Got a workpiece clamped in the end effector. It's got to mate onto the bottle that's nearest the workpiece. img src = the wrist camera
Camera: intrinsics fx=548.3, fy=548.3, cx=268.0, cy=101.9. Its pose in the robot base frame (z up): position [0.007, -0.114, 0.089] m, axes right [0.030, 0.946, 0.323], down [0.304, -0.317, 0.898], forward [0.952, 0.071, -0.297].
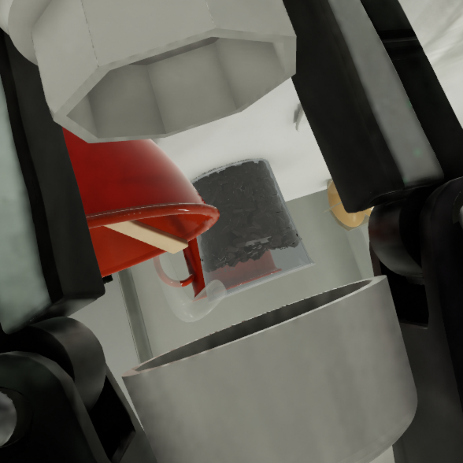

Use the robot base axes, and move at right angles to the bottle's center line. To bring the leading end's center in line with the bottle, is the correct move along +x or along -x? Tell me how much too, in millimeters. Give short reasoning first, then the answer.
Move right ≈ 0.0 mm, along [0.07, 1.00, 0.00]
Move to the far side ≈ -13.6 mm, along [1.00, -0.07, 0.00]
x: 0.0 × 0.07 + -13.6 × 1.0 = -13.6 mm
So: -x, 13.6 mm

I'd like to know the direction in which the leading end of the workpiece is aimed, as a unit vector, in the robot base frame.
[0.00, -0.01, -1.00]

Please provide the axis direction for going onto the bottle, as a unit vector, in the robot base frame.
[0.00, 0.00, -1.00]

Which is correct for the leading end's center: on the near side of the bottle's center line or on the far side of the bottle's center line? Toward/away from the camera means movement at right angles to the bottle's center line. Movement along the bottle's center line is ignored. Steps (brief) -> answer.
Leading end at (257, 322), bottle at (185, 93)
Gap along the axis ≈ 25.7 mm
Pushed straight on, it lands at (196, 128)
Its miss has a component of 35.6 px to the far side
Scale that way ≈ 2.63 px/mm
Offset = 35.6 / 2.63 = 13.5 mm
So: Far side

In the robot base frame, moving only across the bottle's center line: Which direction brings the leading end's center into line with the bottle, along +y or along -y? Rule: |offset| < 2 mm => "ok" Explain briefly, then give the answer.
Move right ≈ 0.0 mm, along [0.07, 1.00, 0.00]
Move to the far side ≈ -13.6 mm, along [1.00, -0.07, 0.00]
y: 0.0 × 1.0 + -13.6 × -0.07 = 1.0 mm
So: ok

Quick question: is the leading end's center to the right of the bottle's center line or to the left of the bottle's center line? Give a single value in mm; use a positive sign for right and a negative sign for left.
0.0

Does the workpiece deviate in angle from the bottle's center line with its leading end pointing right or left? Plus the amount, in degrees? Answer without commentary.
0°

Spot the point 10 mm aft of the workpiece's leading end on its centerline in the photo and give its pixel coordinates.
(285, 410)

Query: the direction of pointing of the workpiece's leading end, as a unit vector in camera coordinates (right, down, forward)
[-0.33, -0.90, 0.30]
